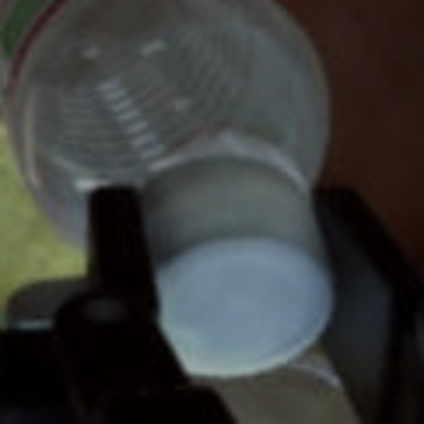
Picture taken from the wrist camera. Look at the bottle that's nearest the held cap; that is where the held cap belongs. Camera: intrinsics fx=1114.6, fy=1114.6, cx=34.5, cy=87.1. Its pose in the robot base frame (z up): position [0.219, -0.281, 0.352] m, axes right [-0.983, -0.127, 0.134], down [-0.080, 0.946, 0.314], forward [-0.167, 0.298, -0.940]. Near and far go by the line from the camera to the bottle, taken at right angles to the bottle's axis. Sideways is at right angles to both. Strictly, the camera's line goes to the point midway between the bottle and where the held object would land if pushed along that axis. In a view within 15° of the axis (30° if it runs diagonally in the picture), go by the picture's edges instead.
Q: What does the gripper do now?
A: Tilt the held cap's tail end 14.2° right and 9.4° towards the camera, pivoting on its leading end. Shift the held cap 4.4 mm right and 7.5 mm away from the camera. Then slide it straight on.
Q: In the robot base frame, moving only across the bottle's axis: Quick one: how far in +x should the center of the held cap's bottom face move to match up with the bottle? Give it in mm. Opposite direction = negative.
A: -8.2
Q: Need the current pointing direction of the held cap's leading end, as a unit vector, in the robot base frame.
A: [-0.08, -0.28, -0.96]
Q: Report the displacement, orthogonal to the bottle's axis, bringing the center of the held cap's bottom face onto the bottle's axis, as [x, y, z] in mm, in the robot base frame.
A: [-8.2, 2.7, 0.0]
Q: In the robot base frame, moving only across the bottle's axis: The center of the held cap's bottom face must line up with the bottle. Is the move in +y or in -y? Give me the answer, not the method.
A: +y
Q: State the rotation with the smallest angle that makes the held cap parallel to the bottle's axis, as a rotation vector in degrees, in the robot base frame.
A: [16, -5, 0]
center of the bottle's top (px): (246, 227)
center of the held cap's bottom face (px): (215, 231)
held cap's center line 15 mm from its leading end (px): (231, 301)
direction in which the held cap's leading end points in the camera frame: [-0.02, -0.56, 0.83]
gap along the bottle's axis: 8.2 mm
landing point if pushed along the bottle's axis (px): (200, 209)
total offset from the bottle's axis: 8.7 mm
